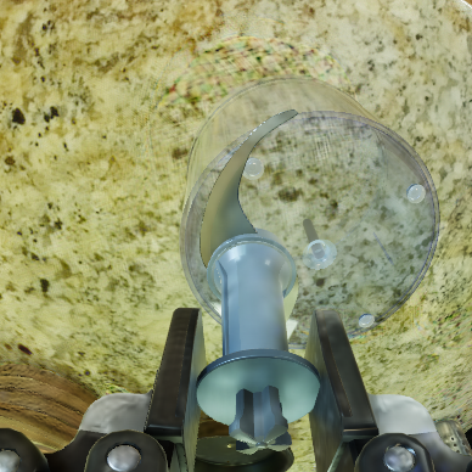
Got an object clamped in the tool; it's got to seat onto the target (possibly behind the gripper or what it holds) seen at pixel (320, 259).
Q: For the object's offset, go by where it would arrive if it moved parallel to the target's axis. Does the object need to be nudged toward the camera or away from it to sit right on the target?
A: Away from it

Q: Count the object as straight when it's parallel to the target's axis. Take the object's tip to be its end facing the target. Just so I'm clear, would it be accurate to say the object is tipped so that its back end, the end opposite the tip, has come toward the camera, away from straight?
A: Yes

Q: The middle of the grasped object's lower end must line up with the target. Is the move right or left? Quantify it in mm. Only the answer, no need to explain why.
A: Right, 25.4 mm

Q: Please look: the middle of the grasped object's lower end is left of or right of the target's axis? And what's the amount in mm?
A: Left, 25.4 mm

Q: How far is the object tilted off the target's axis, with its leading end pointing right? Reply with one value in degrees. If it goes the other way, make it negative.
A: 1
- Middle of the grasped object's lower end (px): (250, 261)
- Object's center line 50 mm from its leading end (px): (257, 374)
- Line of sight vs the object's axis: 31 deg
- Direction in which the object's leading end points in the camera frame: [0.01, -0.44, 0.90]
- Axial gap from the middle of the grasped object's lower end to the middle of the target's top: 19.2 mm
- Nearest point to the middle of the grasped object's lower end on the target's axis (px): (331, 287)
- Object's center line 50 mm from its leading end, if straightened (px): (261, 378)
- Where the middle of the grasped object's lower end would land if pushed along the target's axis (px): (248, 234)
